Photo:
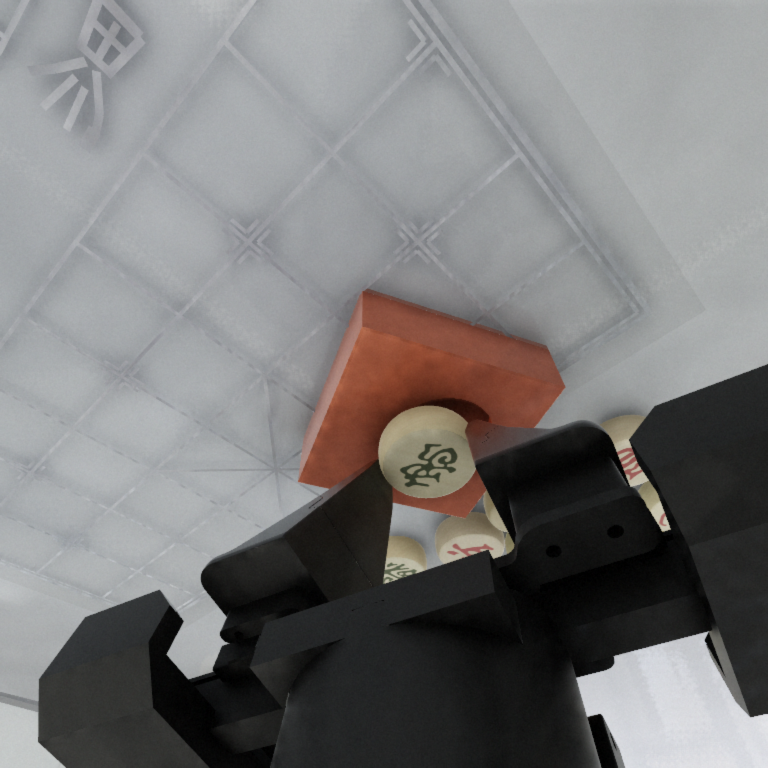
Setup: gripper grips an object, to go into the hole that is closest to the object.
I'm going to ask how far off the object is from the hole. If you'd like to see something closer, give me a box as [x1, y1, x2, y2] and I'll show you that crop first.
[290, 380, 510, 600]
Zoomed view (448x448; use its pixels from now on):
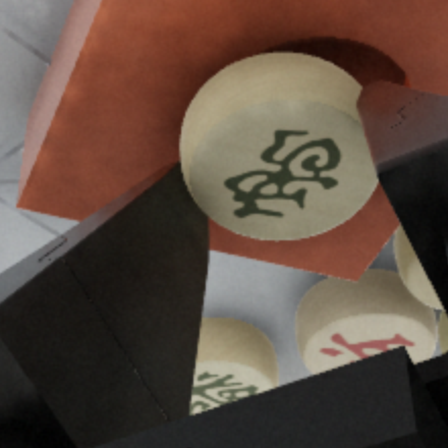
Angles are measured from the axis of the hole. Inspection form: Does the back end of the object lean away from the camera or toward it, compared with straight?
The back end leans 5.3° toward the camera.
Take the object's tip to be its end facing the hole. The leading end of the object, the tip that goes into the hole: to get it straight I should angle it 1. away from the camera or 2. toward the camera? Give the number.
2
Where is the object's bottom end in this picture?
(277, 124)
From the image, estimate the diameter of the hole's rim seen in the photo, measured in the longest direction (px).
200 px
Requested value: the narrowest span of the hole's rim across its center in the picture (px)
140 px
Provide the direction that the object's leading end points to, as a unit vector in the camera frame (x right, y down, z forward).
[-0.02, -0.56, 0.83]
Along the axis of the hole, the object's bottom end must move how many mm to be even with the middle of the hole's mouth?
2.0 mm
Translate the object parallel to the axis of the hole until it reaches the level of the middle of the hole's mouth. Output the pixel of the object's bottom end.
(277, 116)
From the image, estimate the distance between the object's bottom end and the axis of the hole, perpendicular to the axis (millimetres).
6.9 mm
